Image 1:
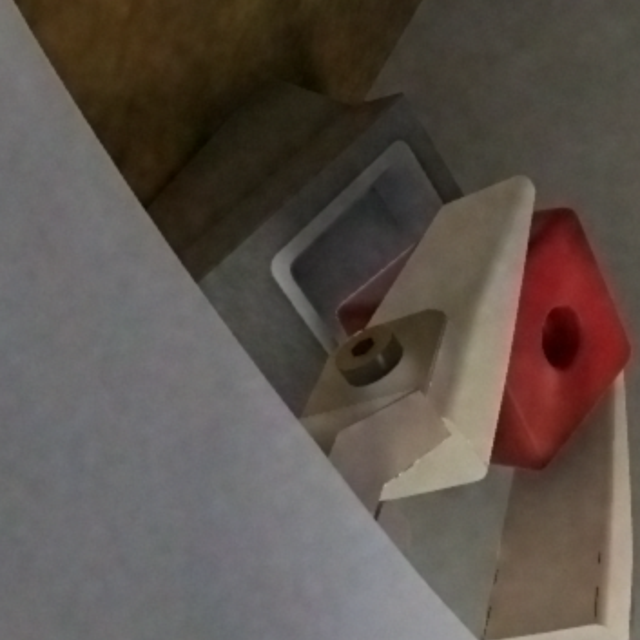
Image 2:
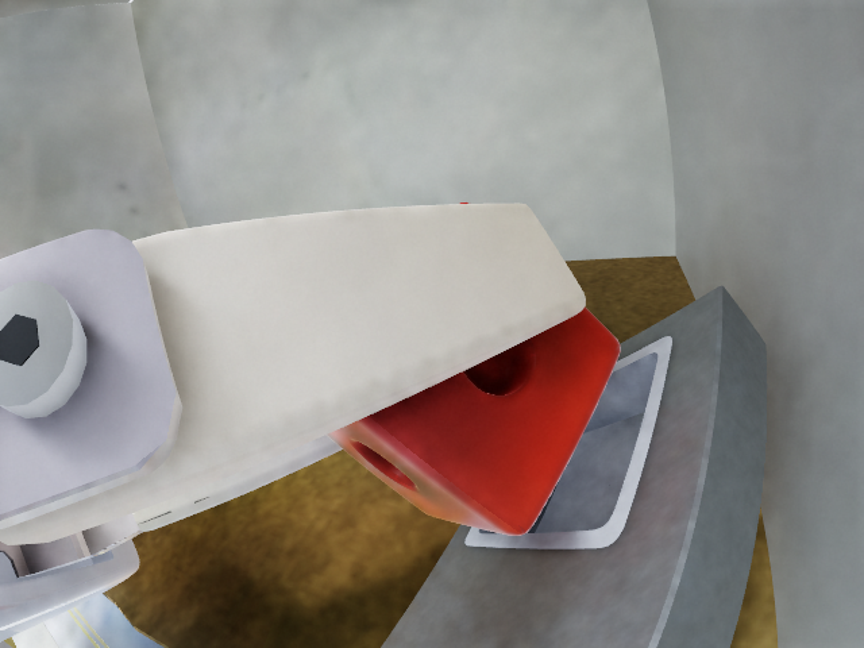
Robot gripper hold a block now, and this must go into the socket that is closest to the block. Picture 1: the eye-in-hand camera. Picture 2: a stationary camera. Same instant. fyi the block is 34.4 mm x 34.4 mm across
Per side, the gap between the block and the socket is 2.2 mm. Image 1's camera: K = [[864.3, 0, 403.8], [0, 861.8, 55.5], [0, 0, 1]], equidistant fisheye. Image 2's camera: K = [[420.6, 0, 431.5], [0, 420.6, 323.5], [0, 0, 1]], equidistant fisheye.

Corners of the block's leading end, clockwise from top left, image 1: (327, 310), (441, 217), (503, 351), (405, 453)
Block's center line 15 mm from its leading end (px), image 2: (458, 389)
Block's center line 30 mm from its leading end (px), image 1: (543, 336)
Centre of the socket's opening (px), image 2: (567, 449)
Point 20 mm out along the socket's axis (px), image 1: (461, 279)
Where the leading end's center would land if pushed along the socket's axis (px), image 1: (382, 332)
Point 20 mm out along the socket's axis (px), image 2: (495, 388)
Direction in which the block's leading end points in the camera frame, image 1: [-0.67, 0.21, 0.71]
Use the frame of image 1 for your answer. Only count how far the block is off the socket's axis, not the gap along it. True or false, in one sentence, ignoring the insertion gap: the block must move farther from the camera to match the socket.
True, it must move farther from the camera.
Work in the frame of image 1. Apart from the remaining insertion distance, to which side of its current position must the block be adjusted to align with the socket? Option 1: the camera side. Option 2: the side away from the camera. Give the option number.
2
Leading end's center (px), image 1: (423, 334)
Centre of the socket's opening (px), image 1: (393, 281)
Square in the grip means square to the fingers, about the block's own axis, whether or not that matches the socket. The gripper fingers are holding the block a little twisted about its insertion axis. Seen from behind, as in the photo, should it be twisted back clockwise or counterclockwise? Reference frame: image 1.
Counterclockwise
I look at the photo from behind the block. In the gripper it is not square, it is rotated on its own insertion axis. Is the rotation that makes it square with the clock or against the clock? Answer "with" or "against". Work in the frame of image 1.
against
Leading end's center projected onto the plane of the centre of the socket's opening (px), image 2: (572, 484)
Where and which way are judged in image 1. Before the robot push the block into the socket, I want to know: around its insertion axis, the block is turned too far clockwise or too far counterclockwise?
Too far clockwise
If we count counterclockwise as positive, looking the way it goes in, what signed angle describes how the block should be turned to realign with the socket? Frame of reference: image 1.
8°
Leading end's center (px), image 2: (523, 445)
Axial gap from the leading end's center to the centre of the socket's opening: 12.5 mm
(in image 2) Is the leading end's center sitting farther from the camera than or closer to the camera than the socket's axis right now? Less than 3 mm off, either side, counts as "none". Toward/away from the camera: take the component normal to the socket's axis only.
Closer
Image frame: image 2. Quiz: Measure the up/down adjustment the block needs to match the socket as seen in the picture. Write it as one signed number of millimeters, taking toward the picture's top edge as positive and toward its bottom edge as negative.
+4.4 mm
